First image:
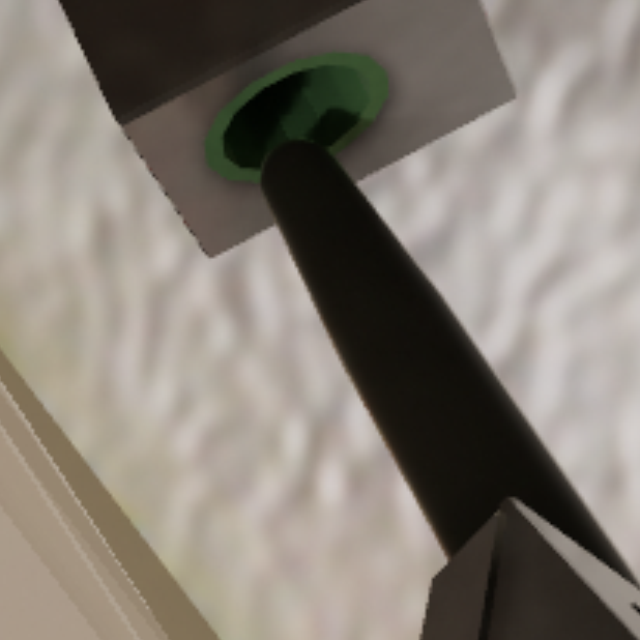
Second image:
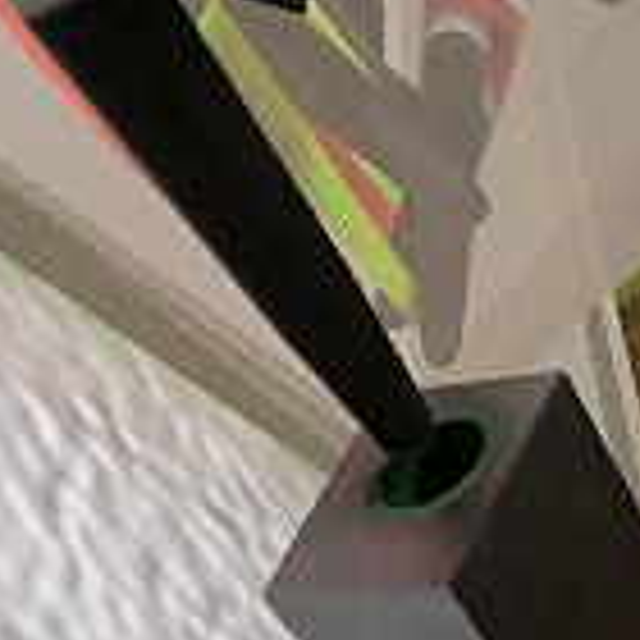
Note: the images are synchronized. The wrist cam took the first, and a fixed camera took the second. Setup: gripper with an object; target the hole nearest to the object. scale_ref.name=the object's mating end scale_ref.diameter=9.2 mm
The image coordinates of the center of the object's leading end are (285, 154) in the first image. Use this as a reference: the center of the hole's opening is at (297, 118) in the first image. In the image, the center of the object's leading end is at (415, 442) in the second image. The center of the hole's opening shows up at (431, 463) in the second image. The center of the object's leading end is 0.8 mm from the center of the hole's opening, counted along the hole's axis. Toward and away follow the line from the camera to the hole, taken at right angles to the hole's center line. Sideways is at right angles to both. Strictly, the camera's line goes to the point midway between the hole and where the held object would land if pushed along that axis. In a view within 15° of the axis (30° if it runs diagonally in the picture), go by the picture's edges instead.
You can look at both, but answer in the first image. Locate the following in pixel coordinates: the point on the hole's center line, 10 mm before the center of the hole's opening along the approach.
(358, 236)
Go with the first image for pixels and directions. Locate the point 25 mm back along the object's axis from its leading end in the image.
(467, 449)
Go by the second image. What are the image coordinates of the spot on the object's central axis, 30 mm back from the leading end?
(191, 135)
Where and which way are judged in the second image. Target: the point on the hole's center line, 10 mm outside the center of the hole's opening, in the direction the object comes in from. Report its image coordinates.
(368, 367)
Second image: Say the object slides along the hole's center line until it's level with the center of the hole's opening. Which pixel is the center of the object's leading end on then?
(420, 449)
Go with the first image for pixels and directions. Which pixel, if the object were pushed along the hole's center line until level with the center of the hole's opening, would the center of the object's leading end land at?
(280, 146)
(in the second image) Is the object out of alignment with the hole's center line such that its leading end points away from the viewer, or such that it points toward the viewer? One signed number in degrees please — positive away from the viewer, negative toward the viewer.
3
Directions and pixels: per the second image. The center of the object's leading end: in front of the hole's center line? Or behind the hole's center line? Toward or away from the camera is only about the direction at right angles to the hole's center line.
behind
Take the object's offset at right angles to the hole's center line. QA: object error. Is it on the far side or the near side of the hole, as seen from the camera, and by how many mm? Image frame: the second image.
Far side, 2.9 mm
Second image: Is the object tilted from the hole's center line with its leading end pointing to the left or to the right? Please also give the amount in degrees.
right, 3°
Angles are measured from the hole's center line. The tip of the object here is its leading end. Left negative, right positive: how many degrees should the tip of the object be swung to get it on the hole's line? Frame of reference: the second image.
-3°
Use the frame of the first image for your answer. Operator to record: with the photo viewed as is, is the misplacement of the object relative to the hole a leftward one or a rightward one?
Leftward
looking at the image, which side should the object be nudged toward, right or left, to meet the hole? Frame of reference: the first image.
right
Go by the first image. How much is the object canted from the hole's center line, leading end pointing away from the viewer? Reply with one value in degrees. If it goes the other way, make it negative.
0
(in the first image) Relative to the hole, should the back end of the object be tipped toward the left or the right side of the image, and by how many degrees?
Toward the left side, 4 degrees
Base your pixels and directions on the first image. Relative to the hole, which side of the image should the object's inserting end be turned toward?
Right
